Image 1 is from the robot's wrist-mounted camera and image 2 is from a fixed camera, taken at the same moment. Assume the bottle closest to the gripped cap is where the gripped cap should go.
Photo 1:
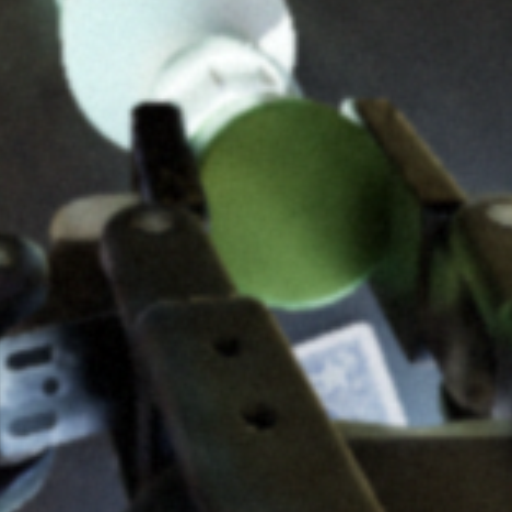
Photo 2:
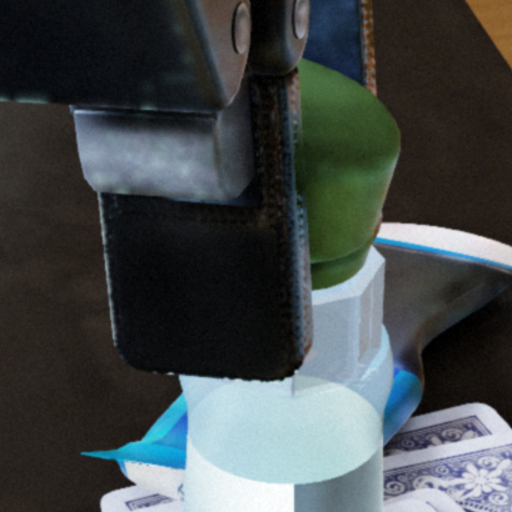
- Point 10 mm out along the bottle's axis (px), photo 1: [260, 174]
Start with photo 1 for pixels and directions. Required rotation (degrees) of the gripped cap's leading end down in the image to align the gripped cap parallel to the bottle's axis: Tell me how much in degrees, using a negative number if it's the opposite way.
-13
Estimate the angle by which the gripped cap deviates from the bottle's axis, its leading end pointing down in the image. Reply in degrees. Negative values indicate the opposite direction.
13
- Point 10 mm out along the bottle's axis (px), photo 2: [291, 184]
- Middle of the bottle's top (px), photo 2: [289, 259]
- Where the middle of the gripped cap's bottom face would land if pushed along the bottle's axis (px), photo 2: [253, 265]
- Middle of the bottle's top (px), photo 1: [245, 151]
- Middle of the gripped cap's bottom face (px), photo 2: [253, 224]
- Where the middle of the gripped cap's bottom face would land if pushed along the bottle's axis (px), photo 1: [262, 174]
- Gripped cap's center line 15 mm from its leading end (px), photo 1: [292, 204]
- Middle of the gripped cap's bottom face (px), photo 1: [271, 187]
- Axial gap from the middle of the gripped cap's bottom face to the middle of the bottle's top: 5.5 mm
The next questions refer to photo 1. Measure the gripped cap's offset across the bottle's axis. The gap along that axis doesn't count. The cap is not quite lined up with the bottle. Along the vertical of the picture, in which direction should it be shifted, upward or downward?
Upward
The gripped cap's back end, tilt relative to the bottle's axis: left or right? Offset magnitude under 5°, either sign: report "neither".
neither
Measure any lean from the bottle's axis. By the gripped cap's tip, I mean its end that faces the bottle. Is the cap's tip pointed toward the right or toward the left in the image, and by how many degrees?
Toward the right, 3°
